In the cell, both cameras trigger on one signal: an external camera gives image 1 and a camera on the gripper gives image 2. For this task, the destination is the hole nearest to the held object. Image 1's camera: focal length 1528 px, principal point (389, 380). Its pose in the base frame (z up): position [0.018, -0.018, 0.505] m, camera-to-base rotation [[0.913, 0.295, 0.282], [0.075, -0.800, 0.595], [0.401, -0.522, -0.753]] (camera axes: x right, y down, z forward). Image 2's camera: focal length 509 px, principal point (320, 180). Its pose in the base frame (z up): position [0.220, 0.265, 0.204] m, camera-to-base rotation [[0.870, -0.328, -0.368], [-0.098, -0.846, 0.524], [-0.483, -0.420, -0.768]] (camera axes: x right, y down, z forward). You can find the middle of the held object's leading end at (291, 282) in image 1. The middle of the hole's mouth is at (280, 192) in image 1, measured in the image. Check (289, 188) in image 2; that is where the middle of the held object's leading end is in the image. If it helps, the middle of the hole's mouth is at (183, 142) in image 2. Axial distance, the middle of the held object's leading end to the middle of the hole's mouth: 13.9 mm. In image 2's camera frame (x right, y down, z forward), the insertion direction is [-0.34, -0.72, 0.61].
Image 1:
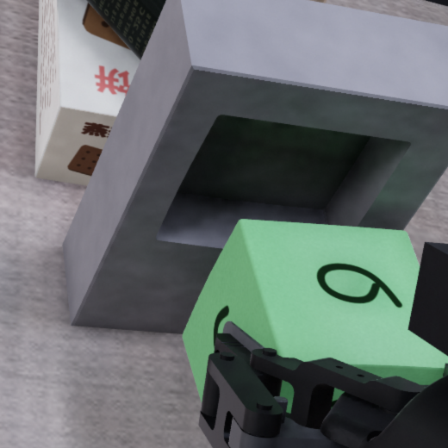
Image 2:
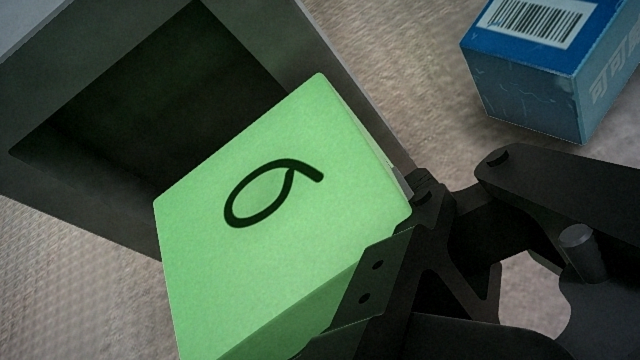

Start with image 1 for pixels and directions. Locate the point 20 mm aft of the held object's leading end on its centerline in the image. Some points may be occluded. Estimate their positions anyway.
(304, 322)
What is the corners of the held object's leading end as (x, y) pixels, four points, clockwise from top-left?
(235, 214), (407, 228), (340, 341), (178, 334)
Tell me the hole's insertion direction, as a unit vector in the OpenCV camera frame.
[-0.19, -0.85, 0.49]
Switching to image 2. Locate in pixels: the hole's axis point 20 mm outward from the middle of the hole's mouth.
(195, 184)
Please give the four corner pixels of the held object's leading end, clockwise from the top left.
(149, 199), (318, 68), (404, 180), (268, 275)
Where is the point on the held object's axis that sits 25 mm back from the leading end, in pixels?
(310, 237)
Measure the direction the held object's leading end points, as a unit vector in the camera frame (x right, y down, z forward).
[-0.33, -0.64, 0.70]
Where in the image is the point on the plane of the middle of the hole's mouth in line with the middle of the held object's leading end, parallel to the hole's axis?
(278, 162)
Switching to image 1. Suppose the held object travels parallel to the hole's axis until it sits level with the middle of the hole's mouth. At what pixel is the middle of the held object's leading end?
(286, 253)
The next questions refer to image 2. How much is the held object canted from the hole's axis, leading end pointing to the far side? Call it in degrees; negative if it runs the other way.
7
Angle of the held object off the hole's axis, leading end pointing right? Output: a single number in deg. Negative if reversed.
0
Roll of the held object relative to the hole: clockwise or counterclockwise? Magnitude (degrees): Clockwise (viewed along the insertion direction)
clockwise, 1°
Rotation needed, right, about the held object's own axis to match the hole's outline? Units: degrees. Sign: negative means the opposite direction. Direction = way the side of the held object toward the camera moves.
-1
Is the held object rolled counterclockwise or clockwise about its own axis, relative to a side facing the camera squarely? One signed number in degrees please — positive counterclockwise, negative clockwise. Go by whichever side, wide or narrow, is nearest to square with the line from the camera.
18
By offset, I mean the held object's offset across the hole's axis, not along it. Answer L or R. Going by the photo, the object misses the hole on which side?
R
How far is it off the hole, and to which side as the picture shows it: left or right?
29.7 mm to the right
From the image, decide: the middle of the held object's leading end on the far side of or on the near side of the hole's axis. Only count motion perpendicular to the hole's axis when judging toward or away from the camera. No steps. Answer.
far side
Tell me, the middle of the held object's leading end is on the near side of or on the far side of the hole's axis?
far side
